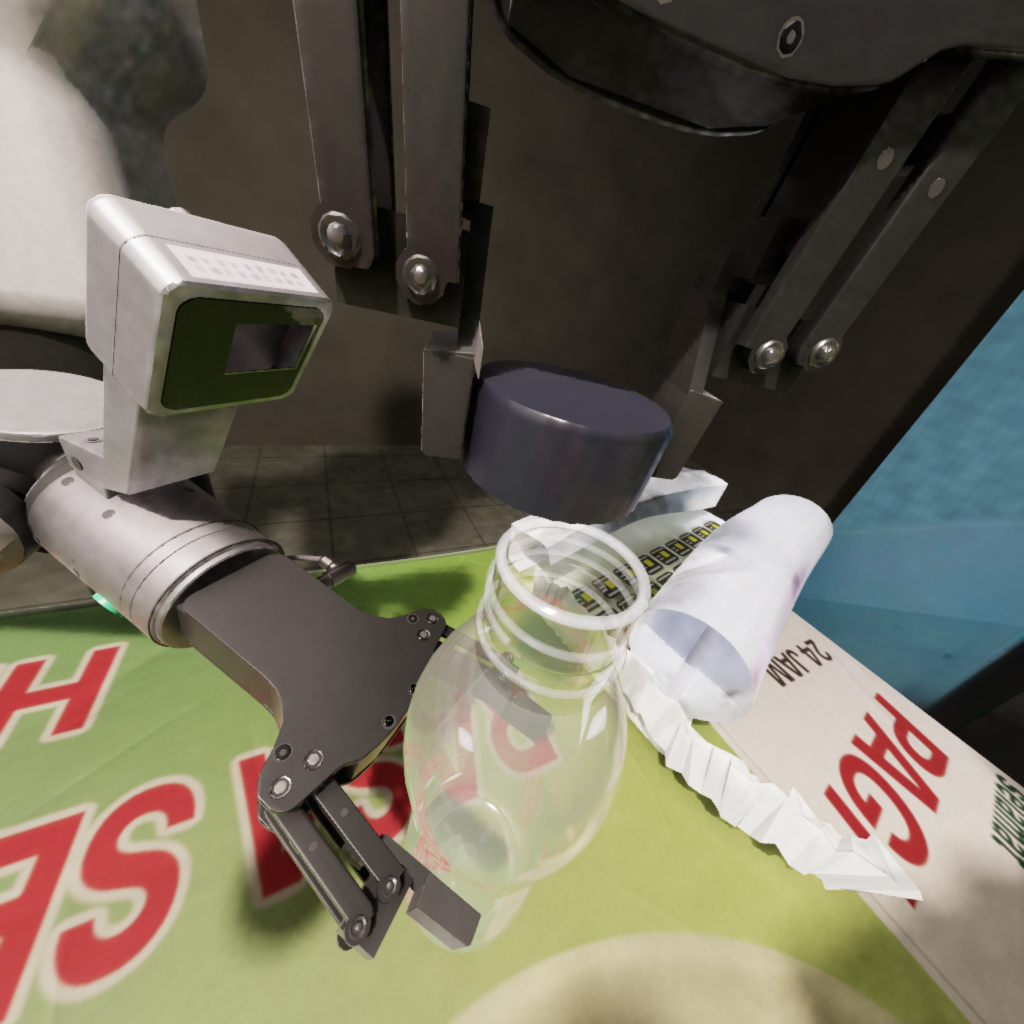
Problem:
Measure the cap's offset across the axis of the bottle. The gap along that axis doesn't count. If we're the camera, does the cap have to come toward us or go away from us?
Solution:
toward us

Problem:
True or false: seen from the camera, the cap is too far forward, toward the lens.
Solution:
False

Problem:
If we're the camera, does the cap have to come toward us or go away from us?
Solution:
toward us

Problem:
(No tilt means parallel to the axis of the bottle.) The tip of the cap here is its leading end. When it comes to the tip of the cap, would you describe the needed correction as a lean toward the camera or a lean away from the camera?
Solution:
Toward

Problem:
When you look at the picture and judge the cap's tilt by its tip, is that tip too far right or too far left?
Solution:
The tip is too far left.

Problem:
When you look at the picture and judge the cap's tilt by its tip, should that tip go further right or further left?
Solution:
The tip should go further right.

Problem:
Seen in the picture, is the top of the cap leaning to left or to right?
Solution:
right

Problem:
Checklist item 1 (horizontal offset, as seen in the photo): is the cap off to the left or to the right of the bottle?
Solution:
Left

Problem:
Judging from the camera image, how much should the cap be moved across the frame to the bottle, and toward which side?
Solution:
10.9 mm toward the right

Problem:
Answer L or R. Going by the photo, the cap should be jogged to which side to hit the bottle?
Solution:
R
